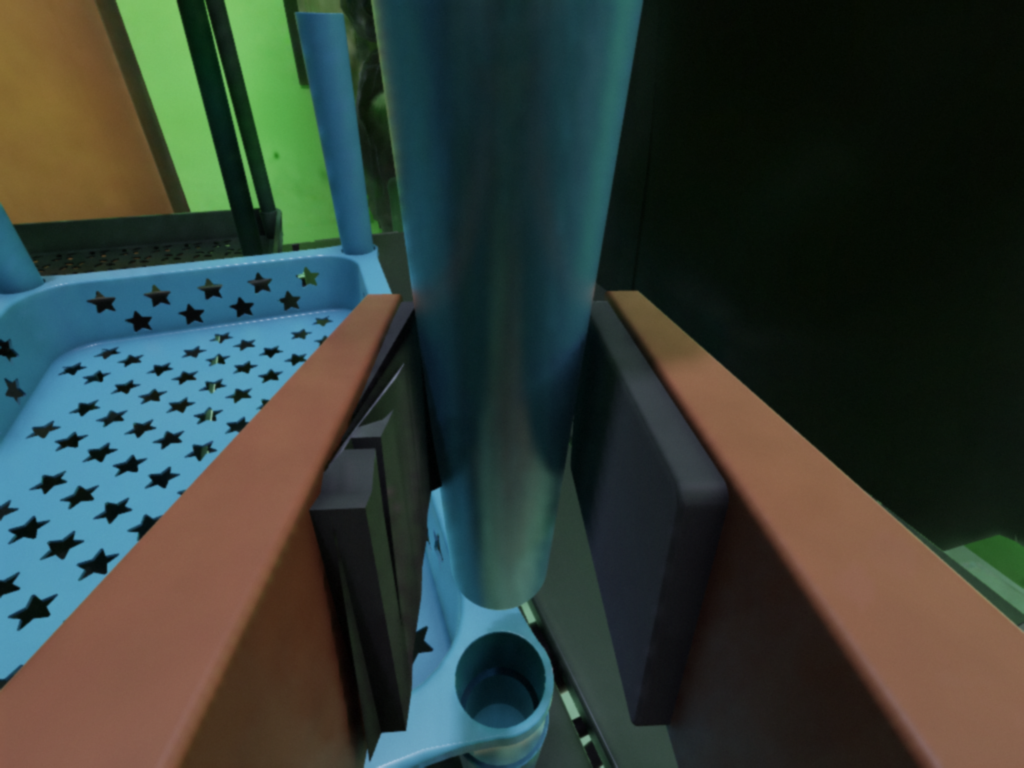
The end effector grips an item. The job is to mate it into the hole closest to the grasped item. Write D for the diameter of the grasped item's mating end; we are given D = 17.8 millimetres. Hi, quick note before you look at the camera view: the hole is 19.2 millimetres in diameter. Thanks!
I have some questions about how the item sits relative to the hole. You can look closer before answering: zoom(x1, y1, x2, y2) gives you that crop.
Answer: zoom(190, 178, 780, 768)
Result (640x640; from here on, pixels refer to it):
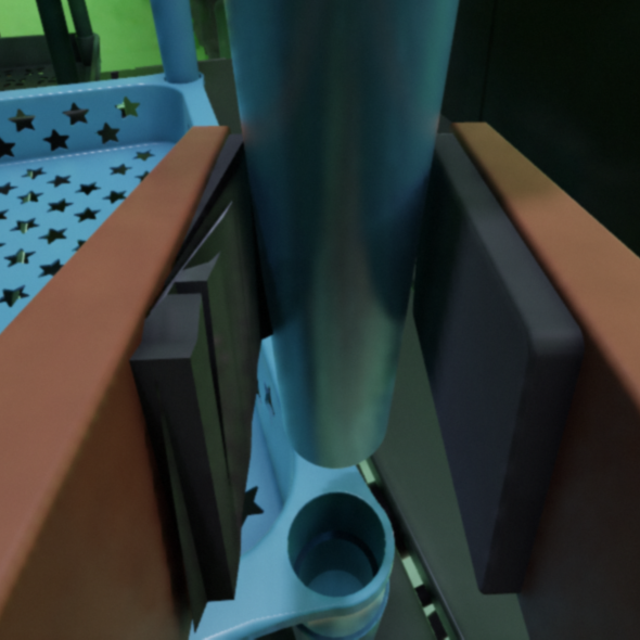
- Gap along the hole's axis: 33.4 mm
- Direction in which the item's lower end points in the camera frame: [-0.02, 0.76, 0.65]

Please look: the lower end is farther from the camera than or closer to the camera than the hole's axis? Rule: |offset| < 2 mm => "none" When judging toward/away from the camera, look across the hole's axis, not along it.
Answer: Farther

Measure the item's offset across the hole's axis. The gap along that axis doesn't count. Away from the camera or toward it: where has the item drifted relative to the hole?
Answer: Away from it
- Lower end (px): [335, 420]

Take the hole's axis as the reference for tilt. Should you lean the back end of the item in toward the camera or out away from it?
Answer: away

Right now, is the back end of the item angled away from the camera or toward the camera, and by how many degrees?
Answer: Toward the camera, 4 degrees
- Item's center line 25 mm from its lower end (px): [336, 327]
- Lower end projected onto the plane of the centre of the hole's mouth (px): [334, 516]
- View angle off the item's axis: 29 deg
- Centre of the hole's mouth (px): [336, 540]
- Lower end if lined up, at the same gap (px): [338, 446]
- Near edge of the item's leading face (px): [334, 472]
